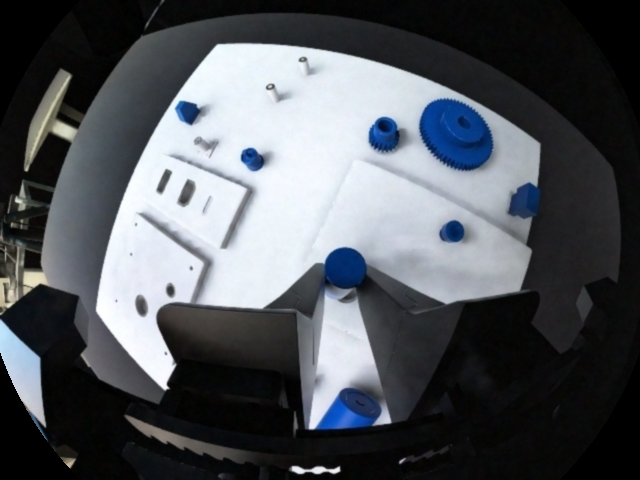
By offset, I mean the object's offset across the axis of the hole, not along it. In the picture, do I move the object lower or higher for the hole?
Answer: Move it lower in the picture.
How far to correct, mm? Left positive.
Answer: -6 mm
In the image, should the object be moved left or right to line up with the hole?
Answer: Right
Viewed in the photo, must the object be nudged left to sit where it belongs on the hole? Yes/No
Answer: No
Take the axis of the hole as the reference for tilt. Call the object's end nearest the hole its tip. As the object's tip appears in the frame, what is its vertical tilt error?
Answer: Tip tilted down
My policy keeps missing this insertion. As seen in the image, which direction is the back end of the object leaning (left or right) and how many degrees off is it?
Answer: Right, 9 degrees
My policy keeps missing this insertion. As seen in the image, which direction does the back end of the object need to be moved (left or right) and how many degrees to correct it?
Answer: Left, 9 degrees
